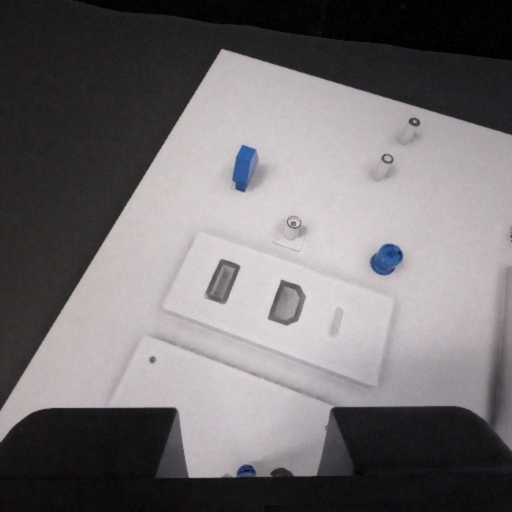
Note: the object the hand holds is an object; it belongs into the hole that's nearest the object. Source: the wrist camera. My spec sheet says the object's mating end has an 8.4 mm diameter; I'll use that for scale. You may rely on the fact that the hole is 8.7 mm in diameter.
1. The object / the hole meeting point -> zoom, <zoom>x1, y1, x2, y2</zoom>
<zoom>160, 362, 310, 512</zoom>
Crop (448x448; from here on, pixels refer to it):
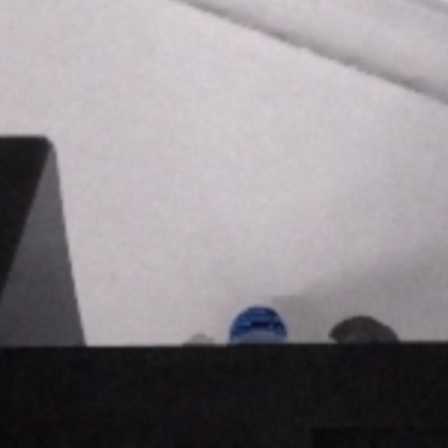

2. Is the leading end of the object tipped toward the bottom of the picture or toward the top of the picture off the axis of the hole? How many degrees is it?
Hard to tell from this view: somewhere between 42° up and 5° up. A closer look or another angle would help.

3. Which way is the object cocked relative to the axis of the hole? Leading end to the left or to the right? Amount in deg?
Hard to tell from this view: somewhere between 12° left and 32° right. A closer look or another angle would help.

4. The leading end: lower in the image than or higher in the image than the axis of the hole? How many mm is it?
Higher, 4.3 mm

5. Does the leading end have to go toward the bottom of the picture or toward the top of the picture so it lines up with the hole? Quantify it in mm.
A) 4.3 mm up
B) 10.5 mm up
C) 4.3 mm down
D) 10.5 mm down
C

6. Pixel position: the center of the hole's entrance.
[363, 365]

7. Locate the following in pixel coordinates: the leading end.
[257, 336]

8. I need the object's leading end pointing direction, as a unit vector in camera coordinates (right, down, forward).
[-0.03, 0.25, 0.97]

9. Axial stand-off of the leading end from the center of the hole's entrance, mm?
Unclear when looking along the axis: about 0 to 11 mm. A side view would settle it.

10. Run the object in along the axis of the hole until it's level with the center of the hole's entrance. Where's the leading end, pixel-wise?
[256, 332]
